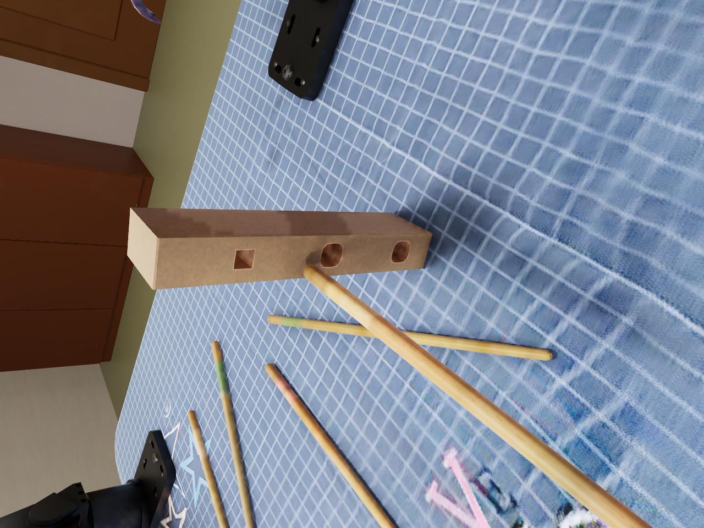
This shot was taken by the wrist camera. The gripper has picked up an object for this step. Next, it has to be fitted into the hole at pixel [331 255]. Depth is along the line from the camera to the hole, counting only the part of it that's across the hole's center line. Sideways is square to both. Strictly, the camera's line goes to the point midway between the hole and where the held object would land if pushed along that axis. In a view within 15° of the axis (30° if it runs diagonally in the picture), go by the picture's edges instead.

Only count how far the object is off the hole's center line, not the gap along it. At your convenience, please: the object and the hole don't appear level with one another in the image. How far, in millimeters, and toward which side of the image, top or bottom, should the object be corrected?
Toward the top, 12.3 mm

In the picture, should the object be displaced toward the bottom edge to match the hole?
No

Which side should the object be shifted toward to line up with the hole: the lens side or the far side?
the far side
